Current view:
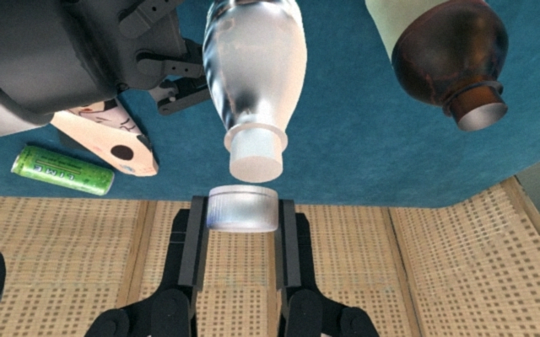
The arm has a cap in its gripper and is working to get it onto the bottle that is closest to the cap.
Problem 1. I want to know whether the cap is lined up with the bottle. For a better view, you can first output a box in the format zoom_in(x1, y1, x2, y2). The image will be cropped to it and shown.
zoom_in(180, 130, 300, 250)
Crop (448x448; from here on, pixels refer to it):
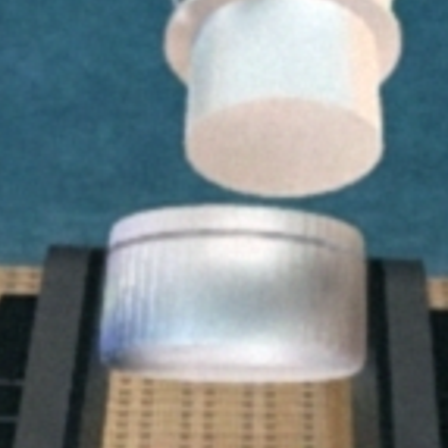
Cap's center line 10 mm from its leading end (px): [235, 314]
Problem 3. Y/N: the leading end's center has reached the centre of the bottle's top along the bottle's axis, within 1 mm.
No
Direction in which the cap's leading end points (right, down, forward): [0.01, -0.95, 0.32]
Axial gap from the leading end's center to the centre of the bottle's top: 0.86 cm
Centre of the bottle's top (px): [284, 152]
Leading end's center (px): [238, 236]
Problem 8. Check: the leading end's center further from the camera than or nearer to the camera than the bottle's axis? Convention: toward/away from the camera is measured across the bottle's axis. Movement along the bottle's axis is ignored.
Further
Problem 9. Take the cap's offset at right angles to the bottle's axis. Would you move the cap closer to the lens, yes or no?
Yes
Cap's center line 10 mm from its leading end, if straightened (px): [237, 309]
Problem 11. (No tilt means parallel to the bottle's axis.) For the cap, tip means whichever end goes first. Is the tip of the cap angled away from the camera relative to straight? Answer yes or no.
no
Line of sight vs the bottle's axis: 59°
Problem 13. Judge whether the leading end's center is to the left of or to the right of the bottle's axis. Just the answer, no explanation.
Left
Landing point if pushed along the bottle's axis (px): [240, 177]
